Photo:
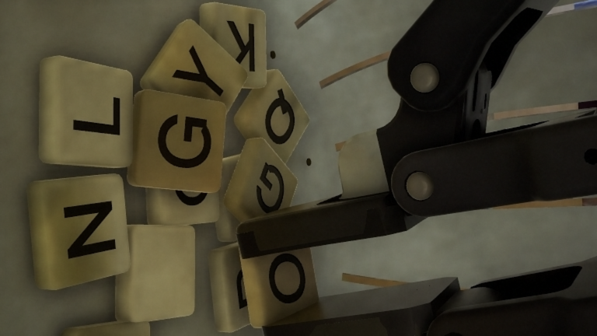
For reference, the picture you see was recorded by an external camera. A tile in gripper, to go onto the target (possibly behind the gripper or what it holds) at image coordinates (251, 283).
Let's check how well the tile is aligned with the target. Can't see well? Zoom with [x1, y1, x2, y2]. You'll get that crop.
[170, 166, 340, 336]
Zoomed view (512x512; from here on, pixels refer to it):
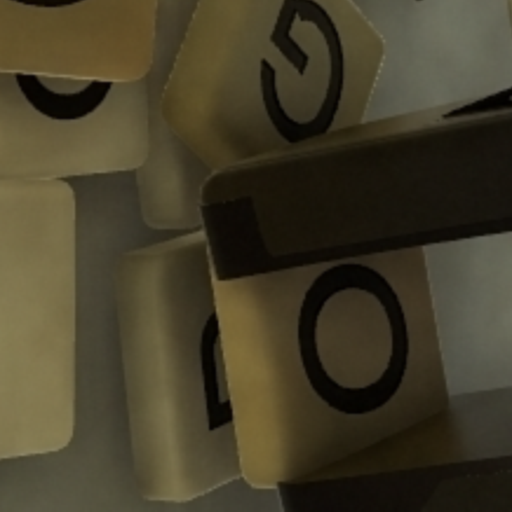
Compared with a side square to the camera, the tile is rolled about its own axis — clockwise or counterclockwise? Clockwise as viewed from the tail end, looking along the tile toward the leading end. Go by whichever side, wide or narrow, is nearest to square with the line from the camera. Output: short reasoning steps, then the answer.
Across its leading end, its midline runs from [291, 215] to [332, 467]
Square to the camera, that would run from [297, 215] to [326, 468]
So it's rolled about 4° counterclockwise
Answer: Counterclockwise
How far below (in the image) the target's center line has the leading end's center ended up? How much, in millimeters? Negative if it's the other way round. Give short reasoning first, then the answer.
Leading end at [311, 340], target at [244, 353]
Gap along the axis ≈ 8.1 mm
Pushed straight on, it lands at [224, 338]
Its miss has a component of 15.2 px up in the image
Scale that way ≈ 13.16 px/mm
Offset = 15.2 / 13.16 = 1.2 mm
Answer: -1.2
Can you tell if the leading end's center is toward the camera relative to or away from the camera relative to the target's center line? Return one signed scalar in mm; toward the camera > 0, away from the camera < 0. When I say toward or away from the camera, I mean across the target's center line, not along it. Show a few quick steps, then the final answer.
Leading end at [311, 340], target at [244, 353]
Gap along the axis ≈ 8.1 mm
Pushed straight on, it lands at [224, 338]
Its miss has a component of 20.7 px toward the camera
Scale that way ≈ 7.79 px/mm
Offset = 20.7 / 7.79 = 2.7 mm
Answer: +2.7
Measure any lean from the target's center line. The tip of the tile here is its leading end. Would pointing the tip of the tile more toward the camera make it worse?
No
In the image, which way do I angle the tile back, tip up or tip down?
Tip up
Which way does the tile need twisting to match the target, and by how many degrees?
Counterclockwise, 4°
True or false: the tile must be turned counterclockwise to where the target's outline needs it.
True
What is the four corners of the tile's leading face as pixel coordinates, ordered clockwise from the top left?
[199, 230], [376, 202], [415, 443], [240, 493]
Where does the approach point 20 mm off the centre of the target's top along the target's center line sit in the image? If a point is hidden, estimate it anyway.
[468, 362]
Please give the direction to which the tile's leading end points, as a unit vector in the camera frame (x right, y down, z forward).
[-0.73, 0.19, 0.66]
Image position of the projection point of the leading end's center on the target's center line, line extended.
[331, 357]
